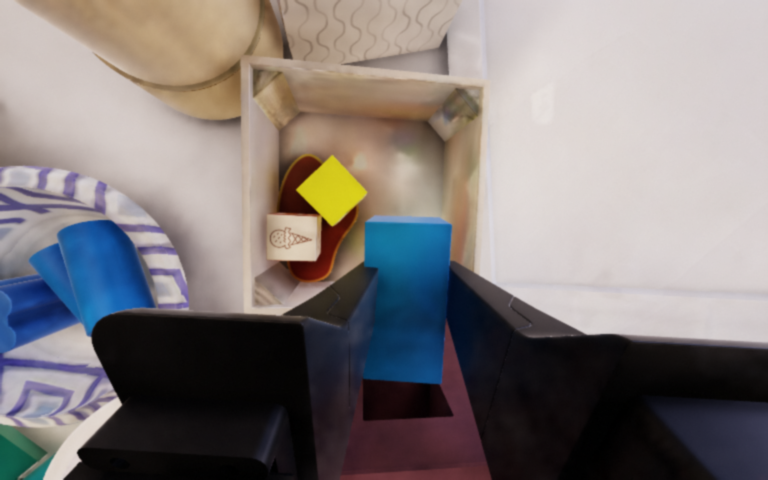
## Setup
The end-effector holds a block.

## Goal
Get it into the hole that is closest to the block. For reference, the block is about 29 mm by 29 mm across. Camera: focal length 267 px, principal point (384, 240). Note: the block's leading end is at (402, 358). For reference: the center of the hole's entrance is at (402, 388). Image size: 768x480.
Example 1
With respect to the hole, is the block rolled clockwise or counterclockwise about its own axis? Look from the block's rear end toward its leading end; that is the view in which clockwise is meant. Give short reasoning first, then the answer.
Across its leading end, its midline runs from (367, 356) to (436, 360)
Matched to the hole, that would run from (367, 359) to (435, 357)
So it's rolled about 9° clockwise
Final answer: clockwise
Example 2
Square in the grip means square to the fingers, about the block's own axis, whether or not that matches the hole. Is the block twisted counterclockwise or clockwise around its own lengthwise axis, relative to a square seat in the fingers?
clockwise
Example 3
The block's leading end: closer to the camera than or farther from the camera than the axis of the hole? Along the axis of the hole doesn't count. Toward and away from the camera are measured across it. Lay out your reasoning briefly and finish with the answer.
Leading end at (402, 358), hole at (402, 388)
Gap along the axis ≈ 14.5 mm
Pushed straight in, it lands at (401, 391)
Its miss has a component of 2.4 px closer to the camera
Scale that way ≈ 1.51 px/mm
Offset = 2.4 / 1.51 = 1.6 mm
Final answer: closer
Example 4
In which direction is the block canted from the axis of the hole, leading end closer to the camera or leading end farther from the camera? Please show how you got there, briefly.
If it were straight, the block would be seen about 61° from end-on
It's seen about 57° from end-on
Its rear end leans 61 - 57 = 4° closer to the camera, so its leading end points farther from the camera
Final answer: farther
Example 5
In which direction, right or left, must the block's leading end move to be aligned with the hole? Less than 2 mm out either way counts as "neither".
neither
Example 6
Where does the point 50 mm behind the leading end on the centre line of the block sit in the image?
(406, 241)
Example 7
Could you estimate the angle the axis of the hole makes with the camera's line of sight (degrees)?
56°
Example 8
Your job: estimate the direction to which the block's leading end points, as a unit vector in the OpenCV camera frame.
[-0.02, 0.99, 0.17]
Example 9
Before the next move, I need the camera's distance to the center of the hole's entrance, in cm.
13.2 cm
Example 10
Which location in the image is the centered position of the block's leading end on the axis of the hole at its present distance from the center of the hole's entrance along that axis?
(403, 356)
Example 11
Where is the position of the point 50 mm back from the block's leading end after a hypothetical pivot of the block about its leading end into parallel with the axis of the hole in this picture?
(404, 240)
